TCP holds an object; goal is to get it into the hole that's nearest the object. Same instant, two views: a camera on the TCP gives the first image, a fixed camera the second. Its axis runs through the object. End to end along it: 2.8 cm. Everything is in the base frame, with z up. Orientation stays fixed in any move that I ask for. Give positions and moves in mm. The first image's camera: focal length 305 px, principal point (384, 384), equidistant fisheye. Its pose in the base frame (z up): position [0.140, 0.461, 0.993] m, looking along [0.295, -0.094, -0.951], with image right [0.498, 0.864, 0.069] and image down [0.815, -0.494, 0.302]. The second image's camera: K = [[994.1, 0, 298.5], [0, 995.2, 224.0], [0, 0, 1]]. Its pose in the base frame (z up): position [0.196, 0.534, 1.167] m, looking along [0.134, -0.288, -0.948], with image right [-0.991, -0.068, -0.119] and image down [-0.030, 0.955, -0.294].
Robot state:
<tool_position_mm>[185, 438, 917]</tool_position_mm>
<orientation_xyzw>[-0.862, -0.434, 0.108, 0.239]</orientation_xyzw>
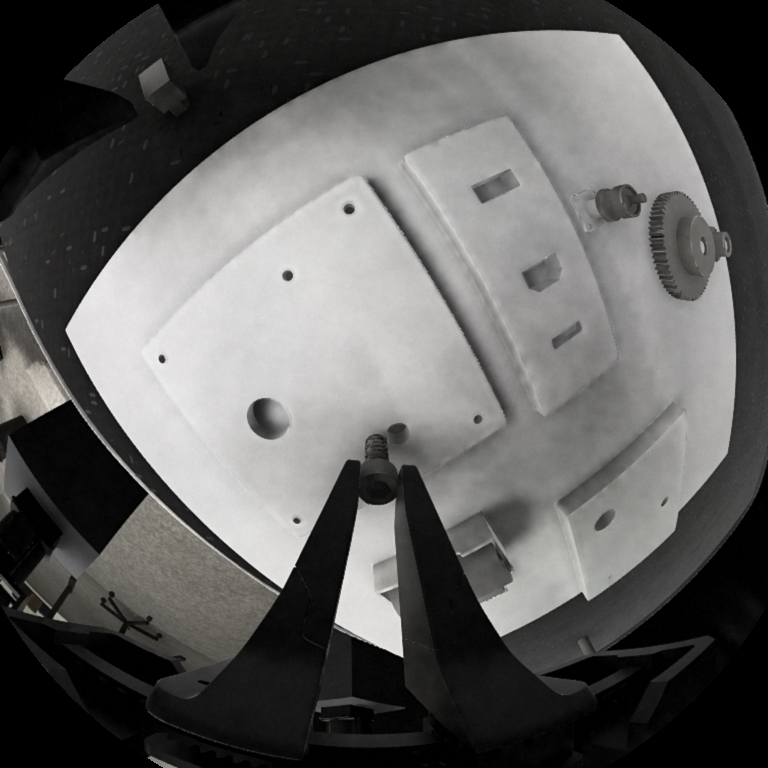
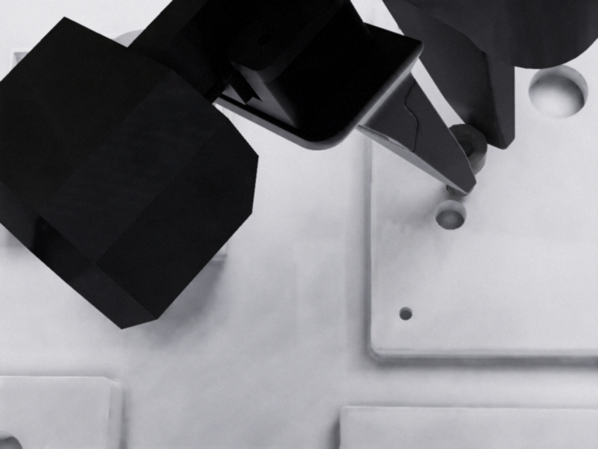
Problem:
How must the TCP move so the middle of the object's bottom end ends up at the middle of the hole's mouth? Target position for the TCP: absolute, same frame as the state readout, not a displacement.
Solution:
[187, 447, 915]
